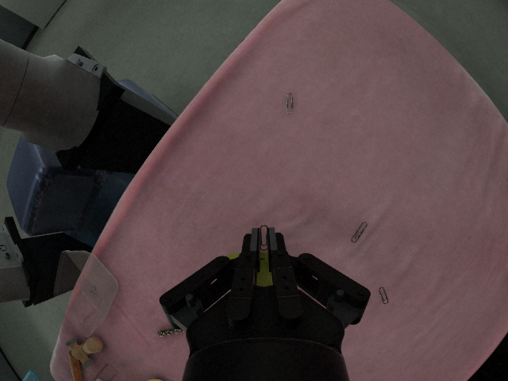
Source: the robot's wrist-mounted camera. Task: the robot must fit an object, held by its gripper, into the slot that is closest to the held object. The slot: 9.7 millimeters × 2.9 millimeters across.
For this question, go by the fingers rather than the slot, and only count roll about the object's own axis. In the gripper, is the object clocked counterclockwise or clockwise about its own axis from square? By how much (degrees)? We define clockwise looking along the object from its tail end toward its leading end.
Unclear from this view: probably between 13° clockwise and 31° counterclockwise. I'd look again from closer, or from another side.

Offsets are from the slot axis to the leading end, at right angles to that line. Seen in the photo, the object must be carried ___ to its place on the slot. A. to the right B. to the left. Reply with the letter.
B

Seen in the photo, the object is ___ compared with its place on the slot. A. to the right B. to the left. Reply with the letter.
A

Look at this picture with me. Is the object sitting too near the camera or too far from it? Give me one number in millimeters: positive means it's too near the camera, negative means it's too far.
-8.8 mm

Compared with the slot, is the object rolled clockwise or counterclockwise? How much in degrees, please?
Can't tell exactly from this view: probably between 4° clockwise and 40° counterclockwise. I'd look again from closer, or from another side.
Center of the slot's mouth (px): (259,259)
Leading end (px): (264,250)
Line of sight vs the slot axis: 51°
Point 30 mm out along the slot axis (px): (255,232)
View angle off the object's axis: 53°
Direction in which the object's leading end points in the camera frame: [0.05, 0.93, 0.36]
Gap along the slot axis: 2.3 mm
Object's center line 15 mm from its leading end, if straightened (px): (262,237)
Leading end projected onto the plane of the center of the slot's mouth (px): (264,252)
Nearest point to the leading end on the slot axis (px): (259,257)
